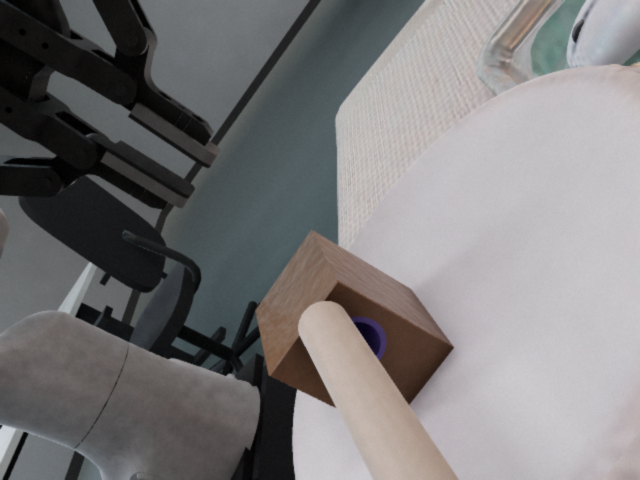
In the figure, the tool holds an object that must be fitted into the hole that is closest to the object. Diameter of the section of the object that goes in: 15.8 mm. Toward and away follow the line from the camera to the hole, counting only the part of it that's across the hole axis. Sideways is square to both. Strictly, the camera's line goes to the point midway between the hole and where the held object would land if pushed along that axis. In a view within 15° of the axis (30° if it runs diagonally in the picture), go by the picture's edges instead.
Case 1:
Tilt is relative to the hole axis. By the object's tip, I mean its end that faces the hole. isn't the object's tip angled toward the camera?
yes
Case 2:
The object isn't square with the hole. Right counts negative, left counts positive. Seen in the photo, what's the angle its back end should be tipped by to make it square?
4.9°
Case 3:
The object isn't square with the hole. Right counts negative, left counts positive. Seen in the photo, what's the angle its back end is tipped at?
-4.9°
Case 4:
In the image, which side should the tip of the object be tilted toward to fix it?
Right
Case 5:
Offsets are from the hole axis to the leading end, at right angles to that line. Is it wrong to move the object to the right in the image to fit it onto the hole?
No
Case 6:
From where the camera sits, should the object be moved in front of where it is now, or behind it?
behind
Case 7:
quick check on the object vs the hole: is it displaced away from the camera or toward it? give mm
toward the camera, 15.1 mm
